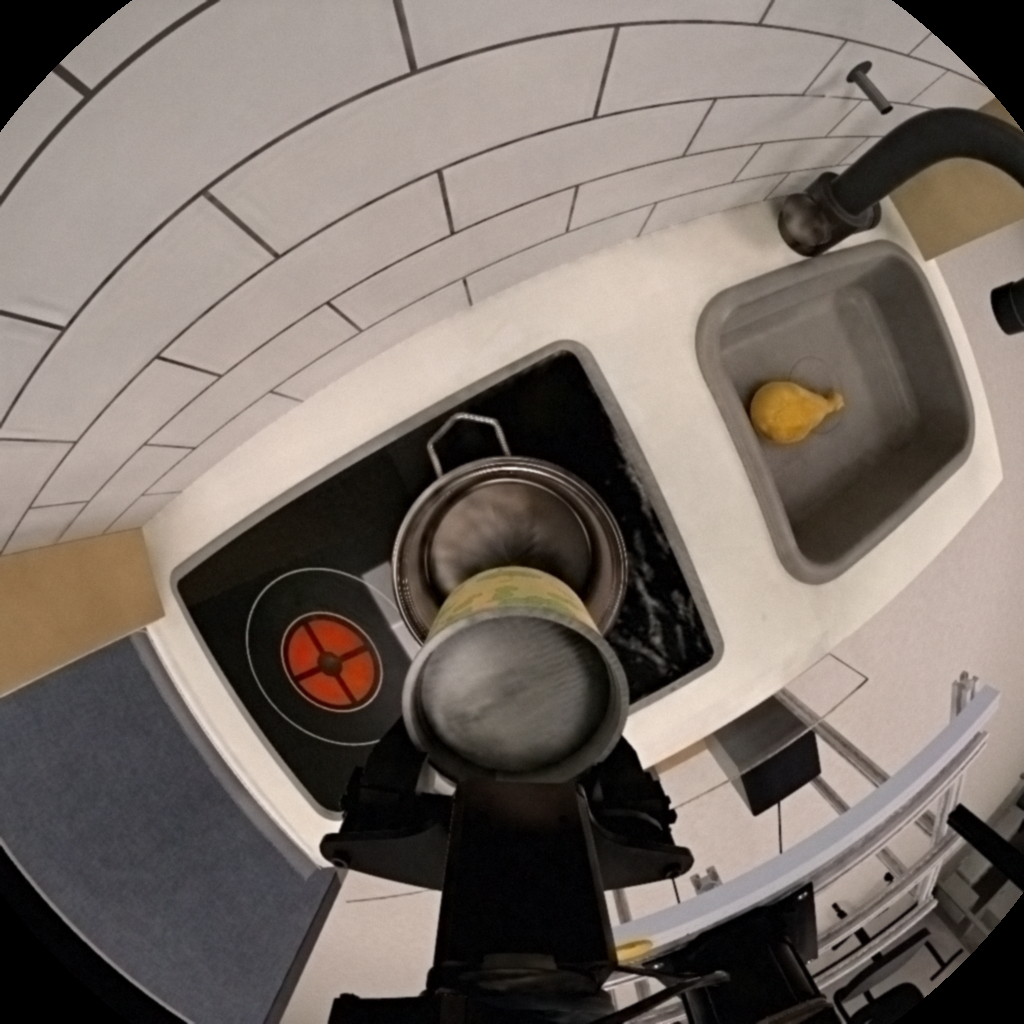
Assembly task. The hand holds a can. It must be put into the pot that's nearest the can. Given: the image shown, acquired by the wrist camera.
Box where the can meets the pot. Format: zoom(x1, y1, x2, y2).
zoom(270, 320, 780, 830)
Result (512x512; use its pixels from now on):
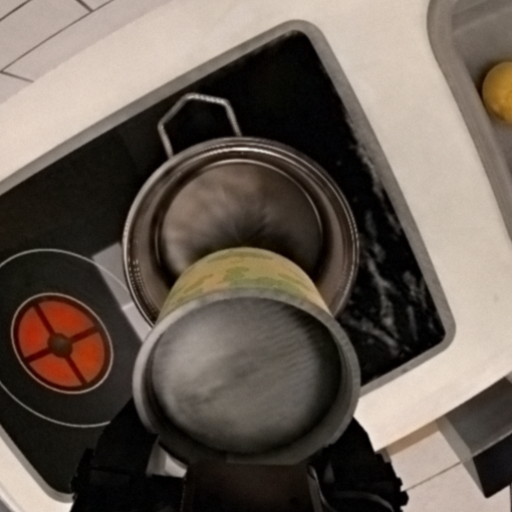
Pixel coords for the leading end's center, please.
(244, 325)
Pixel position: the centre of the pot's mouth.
(240, 259)
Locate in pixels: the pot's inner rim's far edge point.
(242, 361)
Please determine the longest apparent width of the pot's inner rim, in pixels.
223 px
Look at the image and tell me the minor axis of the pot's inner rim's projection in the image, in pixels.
214 px
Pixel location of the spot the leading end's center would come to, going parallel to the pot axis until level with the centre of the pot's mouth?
(243, 317)
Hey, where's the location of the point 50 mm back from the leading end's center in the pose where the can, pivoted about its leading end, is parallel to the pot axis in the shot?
(245, 388)
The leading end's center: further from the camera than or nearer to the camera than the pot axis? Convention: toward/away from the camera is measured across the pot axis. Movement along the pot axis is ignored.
further
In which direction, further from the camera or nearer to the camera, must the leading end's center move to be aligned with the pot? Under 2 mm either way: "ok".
nearer
